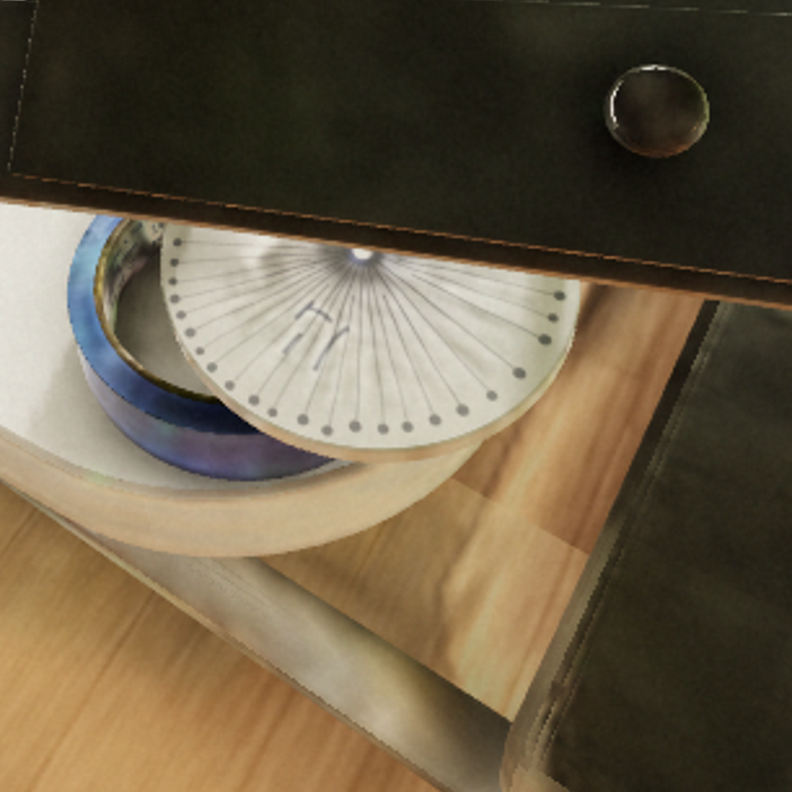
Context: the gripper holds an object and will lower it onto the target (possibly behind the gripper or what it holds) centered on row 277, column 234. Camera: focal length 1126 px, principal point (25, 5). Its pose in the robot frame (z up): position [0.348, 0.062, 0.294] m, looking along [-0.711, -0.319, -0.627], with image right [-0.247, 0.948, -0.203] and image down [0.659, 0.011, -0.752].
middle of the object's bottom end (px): (359, 270)
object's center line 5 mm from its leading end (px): (359, 259)
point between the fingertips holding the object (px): (381, 166)
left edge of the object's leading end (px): (164, 279)
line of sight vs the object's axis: 31°
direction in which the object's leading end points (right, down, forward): [0.24, 0.70, 0.68]
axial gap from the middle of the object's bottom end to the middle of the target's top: 13.3 mm
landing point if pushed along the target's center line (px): (360, 299)
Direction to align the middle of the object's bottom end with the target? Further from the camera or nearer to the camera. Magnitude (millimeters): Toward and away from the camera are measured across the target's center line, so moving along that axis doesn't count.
8.6 mm further
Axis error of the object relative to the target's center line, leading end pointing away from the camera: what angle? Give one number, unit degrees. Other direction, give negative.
4
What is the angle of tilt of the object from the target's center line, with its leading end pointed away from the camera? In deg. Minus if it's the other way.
4
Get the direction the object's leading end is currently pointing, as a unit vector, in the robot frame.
[-0.08, 0.02, -1.00]
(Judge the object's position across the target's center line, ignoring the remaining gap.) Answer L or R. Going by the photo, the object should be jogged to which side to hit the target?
L
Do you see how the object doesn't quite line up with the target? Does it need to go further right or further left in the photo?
It needs to go further left.
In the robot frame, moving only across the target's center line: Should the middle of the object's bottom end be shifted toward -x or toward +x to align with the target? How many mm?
3.7 mm -x
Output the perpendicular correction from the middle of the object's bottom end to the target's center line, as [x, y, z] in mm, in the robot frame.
[-3.7, -34.4, 0.0]
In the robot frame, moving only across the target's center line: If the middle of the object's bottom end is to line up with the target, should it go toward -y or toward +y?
-y
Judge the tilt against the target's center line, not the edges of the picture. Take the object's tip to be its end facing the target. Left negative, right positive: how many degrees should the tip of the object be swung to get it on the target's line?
-2°
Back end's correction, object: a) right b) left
a
